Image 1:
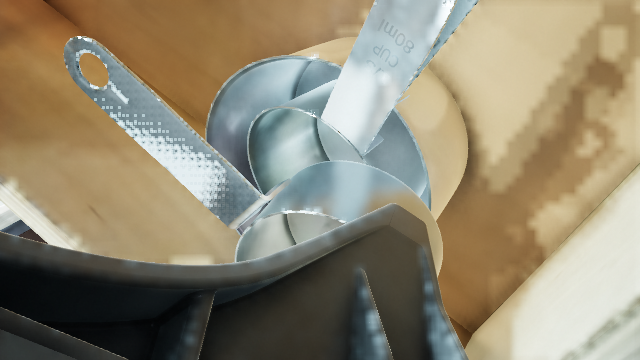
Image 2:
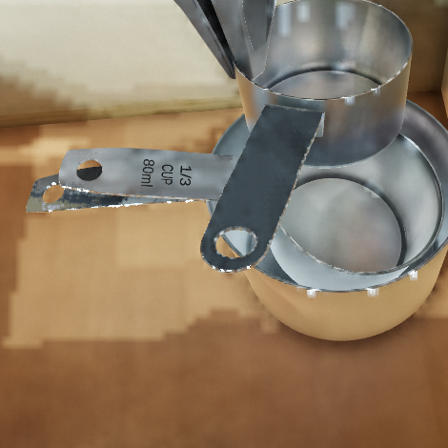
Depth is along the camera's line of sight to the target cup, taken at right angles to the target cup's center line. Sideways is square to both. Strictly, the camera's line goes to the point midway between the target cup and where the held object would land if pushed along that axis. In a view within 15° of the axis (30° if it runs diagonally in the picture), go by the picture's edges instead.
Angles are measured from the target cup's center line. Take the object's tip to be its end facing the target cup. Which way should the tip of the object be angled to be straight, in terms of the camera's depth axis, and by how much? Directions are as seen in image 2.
Away from the camera, 11°

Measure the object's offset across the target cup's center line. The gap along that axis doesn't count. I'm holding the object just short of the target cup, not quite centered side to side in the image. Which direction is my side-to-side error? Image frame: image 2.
Leftward.

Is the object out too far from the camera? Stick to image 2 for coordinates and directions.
Yes

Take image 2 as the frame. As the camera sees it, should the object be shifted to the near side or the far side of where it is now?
the near side

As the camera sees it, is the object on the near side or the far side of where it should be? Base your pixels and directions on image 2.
the far side
